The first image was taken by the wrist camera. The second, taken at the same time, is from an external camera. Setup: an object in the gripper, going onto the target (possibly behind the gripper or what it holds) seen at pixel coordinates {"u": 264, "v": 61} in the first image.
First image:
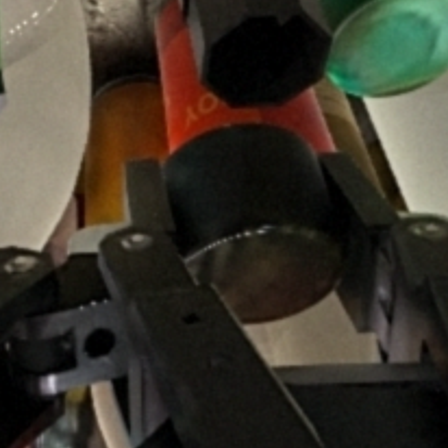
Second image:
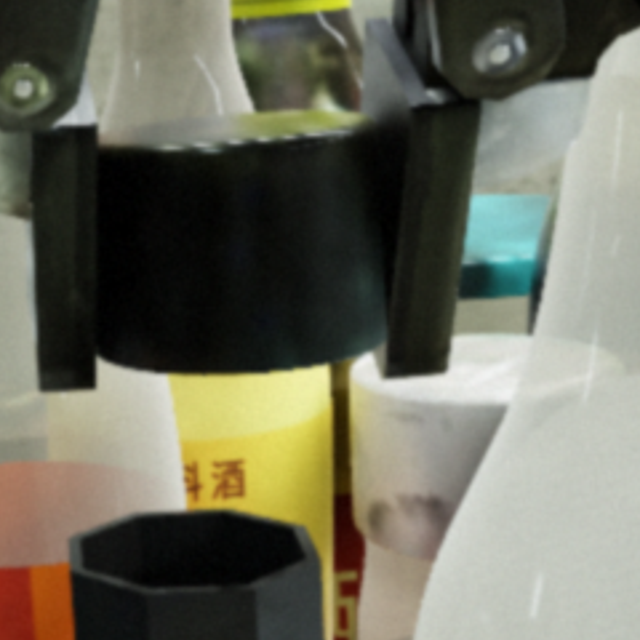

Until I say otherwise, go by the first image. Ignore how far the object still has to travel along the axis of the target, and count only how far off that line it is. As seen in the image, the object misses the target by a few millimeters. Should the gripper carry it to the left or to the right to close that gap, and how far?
To the right, 12.0 mm
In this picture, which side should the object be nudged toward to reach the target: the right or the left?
It should be nudged toward the right.
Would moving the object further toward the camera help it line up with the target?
Yes
